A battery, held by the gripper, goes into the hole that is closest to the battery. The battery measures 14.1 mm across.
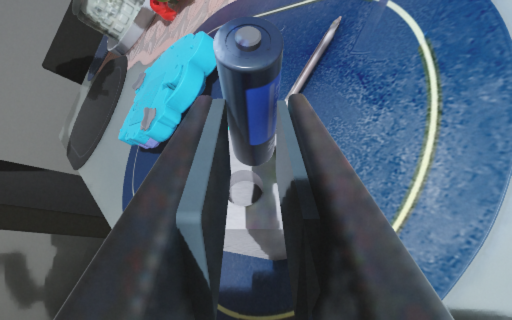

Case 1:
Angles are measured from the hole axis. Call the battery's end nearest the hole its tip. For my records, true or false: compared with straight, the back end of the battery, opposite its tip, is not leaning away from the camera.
True
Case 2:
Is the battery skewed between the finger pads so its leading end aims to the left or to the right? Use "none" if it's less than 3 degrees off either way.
none
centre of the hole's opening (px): [243, 187]
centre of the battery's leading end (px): [253, 148]
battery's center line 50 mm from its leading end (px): [247, 36]
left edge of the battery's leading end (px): [233, 150]
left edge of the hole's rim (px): [223, 189]
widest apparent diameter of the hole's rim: 40 px
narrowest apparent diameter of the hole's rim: 36 px
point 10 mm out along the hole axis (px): [242, 177]
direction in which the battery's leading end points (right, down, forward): [0.02, 0.40, 0.92]
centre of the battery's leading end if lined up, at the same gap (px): [237, 148]
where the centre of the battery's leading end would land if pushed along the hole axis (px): [255, 187]
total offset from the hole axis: 5.4 mm
